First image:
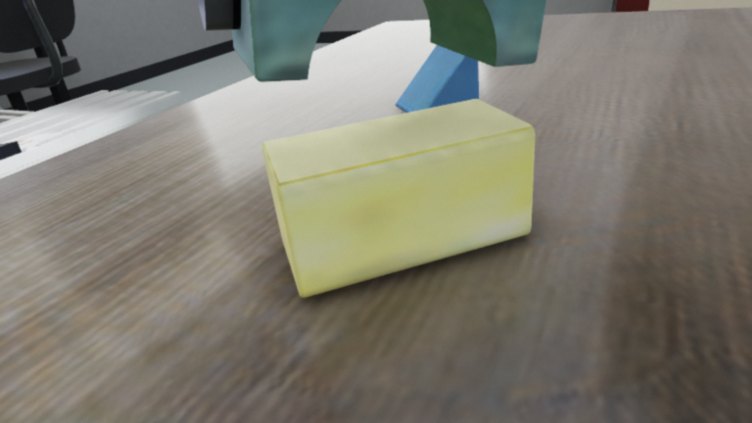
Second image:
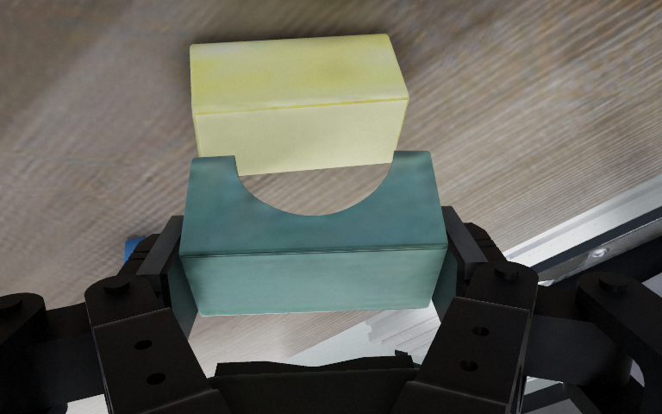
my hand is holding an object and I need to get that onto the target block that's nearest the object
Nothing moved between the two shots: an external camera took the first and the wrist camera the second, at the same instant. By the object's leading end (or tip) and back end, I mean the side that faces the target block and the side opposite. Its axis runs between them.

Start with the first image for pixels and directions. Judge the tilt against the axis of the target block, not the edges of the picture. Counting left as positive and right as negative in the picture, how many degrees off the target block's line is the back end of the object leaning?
-7.4°
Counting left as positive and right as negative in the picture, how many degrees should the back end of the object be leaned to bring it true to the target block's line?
7.4°
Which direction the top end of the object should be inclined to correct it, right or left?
It should be inclined to the left.
